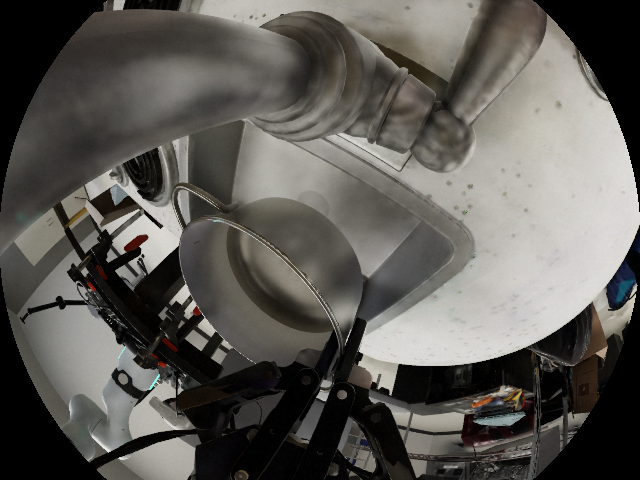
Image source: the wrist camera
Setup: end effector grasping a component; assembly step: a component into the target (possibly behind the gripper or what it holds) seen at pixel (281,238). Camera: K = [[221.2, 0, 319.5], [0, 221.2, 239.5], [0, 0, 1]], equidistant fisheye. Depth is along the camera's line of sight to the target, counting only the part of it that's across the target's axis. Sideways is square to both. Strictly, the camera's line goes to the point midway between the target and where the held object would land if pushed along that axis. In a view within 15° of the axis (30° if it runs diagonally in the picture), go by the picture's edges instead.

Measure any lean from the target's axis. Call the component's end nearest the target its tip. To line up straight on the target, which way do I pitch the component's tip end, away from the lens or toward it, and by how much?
Toward the lens, 7°

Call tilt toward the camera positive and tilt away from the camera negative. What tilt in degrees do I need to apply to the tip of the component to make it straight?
+7°

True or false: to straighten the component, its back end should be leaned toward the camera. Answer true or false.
false

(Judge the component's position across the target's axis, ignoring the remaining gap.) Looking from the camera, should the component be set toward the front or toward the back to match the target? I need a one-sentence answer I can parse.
It should be set toward the front.

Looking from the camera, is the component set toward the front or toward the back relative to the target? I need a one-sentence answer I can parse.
It is set toward the back.

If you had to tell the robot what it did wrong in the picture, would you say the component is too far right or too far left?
I'd say it's too far right.

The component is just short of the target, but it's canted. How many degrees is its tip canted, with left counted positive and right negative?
-9°
